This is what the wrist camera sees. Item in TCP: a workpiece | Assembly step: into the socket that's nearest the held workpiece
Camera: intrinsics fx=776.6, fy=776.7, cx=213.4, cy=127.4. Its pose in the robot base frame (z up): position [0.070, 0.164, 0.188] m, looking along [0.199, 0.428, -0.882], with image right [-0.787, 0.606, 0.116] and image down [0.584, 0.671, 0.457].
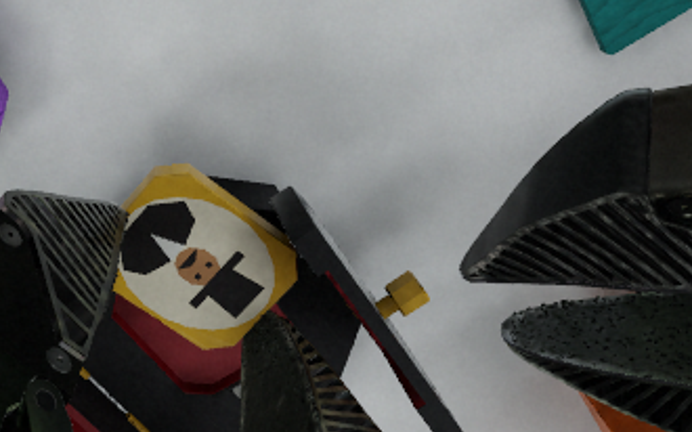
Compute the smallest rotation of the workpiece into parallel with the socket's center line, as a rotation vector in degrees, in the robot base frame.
[-8, 2, 0]
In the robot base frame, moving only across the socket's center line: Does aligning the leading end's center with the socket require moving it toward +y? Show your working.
Move to the right ≈ 0.0 mm, along [-0.86, 0.51, 0.00]
Move further from the camera ≈ 29.4 mm, along [0.51, 0.86, 0.00]
y: 0.0 × 0.51 + 29.4 × 0.86 = 25.3 mm
So: yes
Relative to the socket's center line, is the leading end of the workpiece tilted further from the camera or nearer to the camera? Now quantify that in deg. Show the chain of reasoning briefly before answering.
If it were straight, the workpiece would be seen about 37° from end-on
It's seen about 29° from end-on
Its rear end leans 37 - 29 = 8° nearer to the camera, so its leading end points further from the camera
So: further, 8 deg
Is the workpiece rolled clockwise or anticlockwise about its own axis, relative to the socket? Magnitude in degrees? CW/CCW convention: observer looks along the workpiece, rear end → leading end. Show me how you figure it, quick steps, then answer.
Across its leading end, its midline runs from [123, 202] to [262, 299]
Matched to the socket, that would run from [143, 184] to [243, 315]
So it's rolled about 17° anticlockwise
So: anticlockwise, 17 deg
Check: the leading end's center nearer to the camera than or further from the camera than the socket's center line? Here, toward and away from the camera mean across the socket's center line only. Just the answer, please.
nearer
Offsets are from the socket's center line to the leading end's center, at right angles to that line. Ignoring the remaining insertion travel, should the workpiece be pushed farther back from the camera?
Yes.
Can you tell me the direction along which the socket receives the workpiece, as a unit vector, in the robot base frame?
[0.00, 0.00, -1.00]
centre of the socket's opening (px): [206, 325]
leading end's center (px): [195, 252]
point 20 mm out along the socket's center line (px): [214, 376]
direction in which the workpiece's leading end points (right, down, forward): [-0.07, -0.34, 0.94]
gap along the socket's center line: 4.3 mm
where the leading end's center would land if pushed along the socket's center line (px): [193, 243]
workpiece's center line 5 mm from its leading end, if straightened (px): [196, 264]
